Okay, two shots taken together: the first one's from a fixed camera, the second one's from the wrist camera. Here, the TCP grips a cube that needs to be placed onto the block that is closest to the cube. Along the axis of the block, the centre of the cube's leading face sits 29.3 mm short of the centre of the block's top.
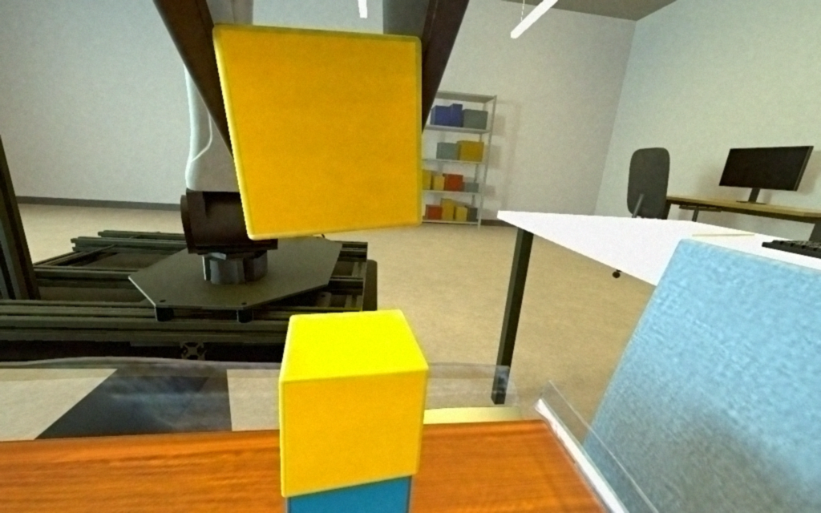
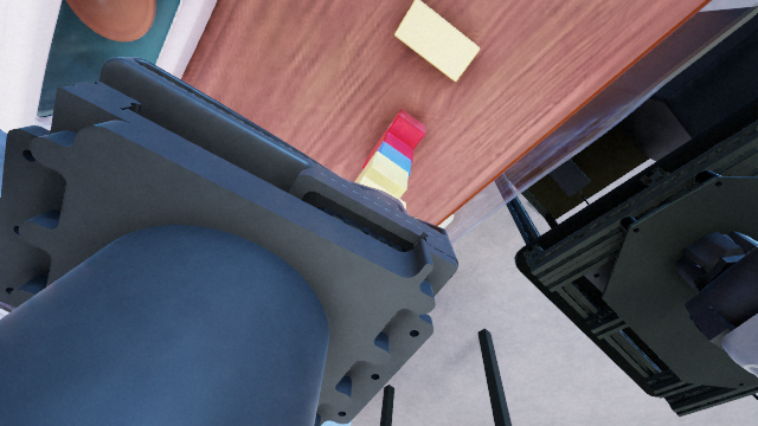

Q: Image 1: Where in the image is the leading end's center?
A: [335, 215]

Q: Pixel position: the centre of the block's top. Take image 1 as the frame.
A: [352, 337]

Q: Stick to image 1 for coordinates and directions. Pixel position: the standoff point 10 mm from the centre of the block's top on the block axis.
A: [353, 298]

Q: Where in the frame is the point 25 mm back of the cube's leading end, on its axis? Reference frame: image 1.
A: [322, 81]

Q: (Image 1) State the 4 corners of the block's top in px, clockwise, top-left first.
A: [289, 313], [401, 308], [432, 367], [275, 382]

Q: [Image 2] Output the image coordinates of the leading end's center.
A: [372, 208]

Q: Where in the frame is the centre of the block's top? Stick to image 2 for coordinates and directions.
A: [376, 194]

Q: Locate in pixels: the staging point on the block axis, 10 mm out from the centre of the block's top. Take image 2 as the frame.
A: [374, 200]

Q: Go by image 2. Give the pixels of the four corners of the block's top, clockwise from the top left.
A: [371, 164], [408, 189], [381, 221], [346, 198]

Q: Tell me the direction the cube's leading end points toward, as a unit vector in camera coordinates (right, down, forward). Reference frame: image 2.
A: [0.10, -0.38, 0.92]

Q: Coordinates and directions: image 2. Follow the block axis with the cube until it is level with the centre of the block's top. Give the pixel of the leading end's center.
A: [378, 188]

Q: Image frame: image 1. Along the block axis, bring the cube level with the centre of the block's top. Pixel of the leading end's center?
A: [334, 341]

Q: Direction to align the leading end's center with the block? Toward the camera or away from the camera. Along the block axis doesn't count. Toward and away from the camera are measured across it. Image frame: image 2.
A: Away

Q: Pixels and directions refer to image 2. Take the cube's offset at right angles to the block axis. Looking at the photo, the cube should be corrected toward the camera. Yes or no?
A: No

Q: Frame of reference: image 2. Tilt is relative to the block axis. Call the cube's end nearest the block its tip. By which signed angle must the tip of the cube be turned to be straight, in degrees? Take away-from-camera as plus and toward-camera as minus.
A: -6°

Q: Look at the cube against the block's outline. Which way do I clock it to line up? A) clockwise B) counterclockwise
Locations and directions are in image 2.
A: A
